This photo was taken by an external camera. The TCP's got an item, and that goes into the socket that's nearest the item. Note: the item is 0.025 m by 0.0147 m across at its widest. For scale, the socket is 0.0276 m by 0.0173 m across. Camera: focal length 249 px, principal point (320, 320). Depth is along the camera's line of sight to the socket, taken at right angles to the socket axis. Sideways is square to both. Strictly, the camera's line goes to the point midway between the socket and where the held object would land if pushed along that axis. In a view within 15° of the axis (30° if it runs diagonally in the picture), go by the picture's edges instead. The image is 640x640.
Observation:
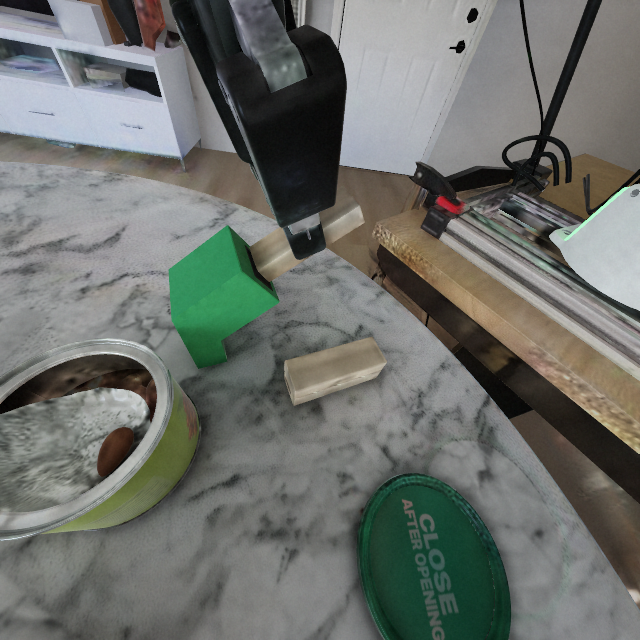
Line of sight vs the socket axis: 74.8°
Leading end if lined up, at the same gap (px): (259, 267)
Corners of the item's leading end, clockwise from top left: (248, 246), (260, 259), (269, 282), (257, 271)
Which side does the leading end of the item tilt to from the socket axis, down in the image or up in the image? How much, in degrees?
2.1° up
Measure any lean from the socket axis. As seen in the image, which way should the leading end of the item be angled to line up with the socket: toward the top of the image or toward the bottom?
bottom
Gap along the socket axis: 0.9 mm
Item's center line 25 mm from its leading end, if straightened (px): (288, 244)
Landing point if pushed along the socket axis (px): (257, 265)
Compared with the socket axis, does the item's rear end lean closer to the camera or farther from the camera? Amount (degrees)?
1.7° farther
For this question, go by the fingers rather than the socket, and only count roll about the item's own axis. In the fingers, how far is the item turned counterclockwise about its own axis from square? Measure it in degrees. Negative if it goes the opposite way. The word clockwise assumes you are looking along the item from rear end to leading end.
+1.4
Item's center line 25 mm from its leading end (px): (289, 245)
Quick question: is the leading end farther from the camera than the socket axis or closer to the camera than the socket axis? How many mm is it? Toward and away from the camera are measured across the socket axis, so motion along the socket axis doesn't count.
Can't tell exactly from this view: somewhere between 4.0 mm closer and 7.0 mm farther. I'd look again from closer, or from another side.
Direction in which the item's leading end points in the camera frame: [-0.86, 0.50, 0.14]
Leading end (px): (258, 264)
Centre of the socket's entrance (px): (258, 268)
